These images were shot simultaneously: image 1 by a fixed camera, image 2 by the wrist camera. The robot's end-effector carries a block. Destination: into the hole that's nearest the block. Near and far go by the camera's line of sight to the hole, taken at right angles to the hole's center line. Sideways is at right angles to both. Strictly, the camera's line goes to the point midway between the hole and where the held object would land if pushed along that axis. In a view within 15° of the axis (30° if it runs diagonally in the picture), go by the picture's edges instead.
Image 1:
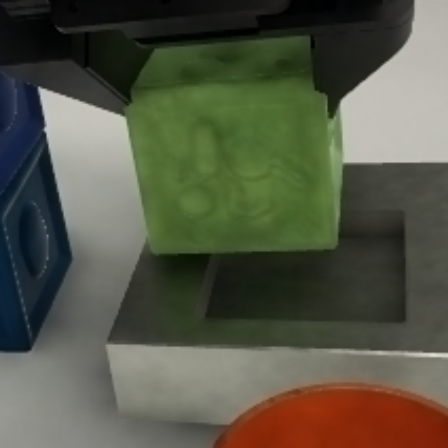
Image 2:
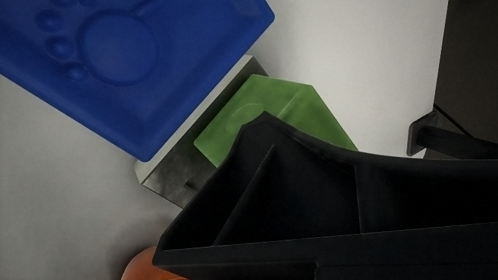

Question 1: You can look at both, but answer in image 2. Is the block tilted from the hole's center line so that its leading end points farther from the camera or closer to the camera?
farther

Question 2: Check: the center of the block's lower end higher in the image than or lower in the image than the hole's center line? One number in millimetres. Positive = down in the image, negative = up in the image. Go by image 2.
-25.3

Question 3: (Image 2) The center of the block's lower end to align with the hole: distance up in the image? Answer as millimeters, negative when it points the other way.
-25.3

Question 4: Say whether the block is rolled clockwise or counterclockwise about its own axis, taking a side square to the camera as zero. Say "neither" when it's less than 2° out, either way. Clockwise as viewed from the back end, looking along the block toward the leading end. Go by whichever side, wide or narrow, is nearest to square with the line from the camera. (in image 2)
clockwise

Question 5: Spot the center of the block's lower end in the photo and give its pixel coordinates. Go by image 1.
x=251, y=205

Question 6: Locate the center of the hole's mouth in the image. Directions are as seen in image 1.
x=304, y=260

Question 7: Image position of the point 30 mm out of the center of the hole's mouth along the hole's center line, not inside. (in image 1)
x=299, y=169

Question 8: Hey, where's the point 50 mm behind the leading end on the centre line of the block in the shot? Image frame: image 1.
x=233, y=55

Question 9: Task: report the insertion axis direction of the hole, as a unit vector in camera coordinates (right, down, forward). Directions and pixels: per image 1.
[0.15, 0.85, 0.51]

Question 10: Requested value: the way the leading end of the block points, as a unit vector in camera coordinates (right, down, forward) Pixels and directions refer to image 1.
[0.18, 0.85, 0.50]

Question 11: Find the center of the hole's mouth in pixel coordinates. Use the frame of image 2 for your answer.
x=239, y=173

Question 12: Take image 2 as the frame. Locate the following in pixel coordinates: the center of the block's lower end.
x=250, y=133

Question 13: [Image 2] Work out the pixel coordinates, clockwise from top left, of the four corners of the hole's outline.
x=242, y=117, x=286, y=163, x=237, y=222, x=182, y=186

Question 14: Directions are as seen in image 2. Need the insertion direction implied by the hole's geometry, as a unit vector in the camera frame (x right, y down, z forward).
[-0.50, -0.31, 0.81]

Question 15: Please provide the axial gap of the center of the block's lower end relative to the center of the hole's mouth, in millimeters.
4.2 mm

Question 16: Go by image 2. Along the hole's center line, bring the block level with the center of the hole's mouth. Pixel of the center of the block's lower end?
x=247, y=131

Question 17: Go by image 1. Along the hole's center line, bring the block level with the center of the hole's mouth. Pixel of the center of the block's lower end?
x=252, y=216
